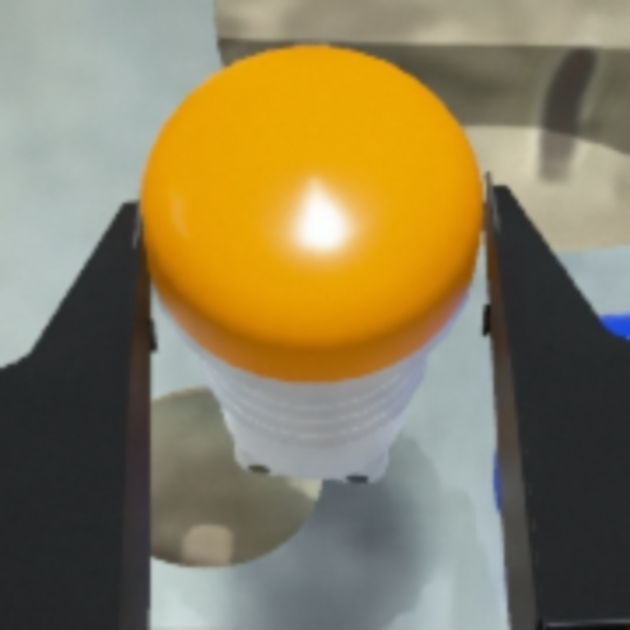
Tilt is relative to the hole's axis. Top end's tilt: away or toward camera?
toward

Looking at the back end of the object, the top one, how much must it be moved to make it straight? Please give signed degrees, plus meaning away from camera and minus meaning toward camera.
+14°

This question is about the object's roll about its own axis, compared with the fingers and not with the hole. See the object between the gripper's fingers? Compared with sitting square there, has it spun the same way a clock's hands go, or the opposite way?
It has spun the same way as a clock's hands, by 8°.

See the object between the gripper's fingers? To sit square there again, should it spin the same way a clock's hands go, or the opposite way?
It should spin the opposite way to a clock's hands, by 8°.

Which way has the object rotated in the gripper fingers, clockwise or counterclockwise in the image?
Clockwise

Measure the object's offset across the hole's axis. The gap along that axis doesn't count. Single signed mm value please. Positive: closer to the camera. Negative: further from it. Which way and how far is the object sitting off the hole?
-3

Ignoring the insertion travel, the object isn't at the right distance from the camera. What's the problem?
It's too far from the camera.

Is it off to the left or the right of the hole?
right

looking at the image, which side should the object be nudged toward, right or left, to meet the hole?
left

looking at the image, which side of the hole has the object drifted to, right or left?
right
